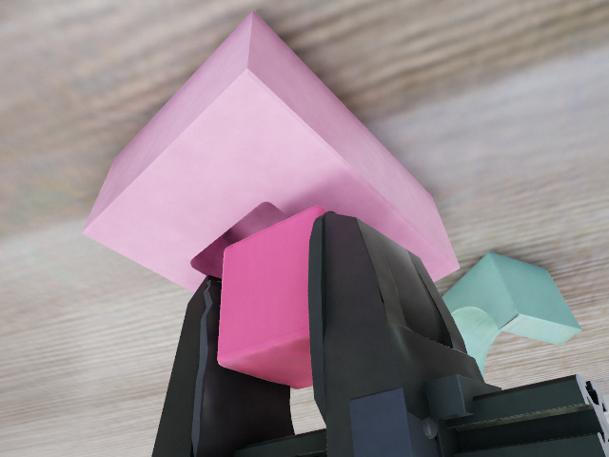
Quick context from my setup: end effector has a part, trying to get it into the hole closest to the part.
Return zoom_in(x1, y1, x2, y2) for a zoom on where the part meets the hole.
zoom_in(110, 87, 480, 457)
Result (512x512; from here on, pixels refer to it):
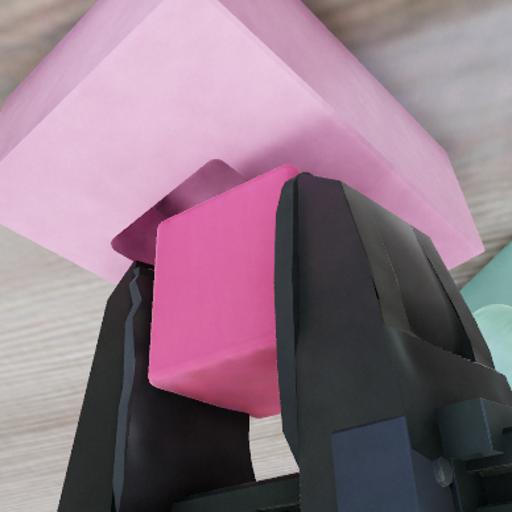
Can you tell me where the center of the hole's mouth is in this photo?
(220, 244)
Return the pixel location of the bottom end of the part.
(267, 228)
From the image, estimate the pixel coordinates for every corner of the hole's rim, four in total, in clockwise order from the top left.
(102, 244), (216, 155), (335, 244), (223, 312)
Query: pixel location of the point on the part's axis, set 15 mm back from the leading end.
(272, 303)
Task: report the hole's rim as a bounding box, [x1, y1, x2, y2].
[102, 155, 335, 312]
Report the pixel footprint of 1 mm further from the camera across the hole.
3.4
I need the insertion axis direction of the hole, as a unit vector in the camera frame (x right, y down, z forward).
[-0.05, -0.69, 0.72]
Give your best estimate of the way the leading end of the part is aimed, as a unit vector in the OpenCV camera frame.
[-0.05, -0.83, 0.56]
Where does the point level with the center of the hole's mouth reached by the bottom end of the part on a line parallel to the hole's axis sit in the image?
(266, 211)
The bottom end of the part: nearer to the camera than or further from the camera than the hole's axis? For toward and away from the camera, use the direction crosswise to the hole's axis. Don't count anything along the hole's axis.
Nearer
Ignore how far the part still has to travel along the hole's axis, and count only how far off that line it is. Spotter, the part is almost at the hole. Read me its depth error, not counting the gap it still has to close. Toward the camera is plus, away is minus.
+9 mm
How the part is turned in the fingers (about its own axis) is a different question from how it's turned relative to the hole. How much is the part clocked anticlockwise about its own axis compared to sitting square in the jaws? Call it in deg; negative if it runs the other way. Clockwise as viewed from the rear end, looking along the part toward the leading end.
-10
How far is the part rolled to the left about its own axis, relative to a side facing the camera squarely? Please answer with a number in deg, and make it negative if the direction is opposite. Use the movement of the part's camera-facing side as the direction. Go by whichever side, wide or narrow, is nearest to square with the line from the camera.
33
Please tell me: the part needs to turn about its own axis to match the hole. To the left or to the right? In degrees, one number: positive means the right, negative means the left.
-7
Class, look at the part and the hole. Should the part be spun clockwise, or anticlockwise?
anticlockwise
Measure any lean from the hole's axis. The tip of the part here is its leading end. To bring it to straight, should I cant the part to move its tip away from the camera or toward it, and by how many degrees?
Tip away from the camera, 12°
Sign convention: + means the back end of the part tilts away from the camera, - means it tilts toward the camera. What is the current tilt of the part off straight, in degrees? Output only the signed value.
+12
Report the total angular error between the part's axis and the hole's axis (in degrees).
12
